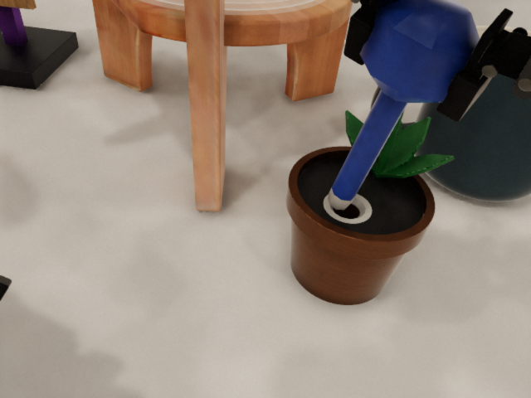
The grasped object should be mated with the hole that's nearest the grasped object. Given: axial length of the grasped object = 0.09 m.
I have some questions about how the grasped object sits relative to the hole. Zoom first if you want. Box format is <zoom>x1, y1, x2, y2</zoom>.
<zoom>260, 120, 380, 240</zoom>
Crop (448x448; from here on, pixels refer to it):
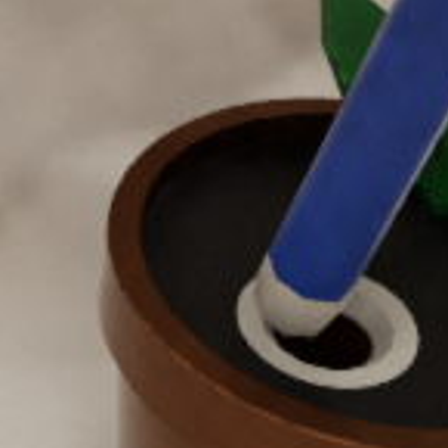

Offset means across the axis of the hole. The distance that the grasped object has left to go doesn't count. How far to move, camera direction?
3 mm away from the camera.

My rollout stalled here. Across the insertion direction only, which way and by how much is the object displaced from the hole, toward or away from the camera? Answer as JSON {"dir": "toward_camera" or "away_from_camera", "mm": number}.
{"dir": "toward_camera", "mm": 3}

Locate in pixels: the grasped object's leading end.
[289, 310]

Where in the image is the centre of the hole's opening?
[327, 323]

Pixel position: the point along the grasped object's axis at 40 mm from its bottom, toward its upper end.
[431, 44]

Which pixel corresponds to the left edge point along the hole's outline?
[265, 306]

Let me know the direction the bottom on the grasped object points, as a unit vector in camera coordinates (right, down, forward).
[-0.25, 0.68, 0.69]

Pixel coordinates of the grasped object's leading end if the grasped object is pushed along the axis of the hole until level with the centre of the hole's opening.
[284, 329]

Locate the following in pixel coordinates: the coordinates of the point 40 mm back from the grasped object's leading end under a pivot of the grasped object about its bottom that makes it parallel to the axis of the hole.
[365, 19]
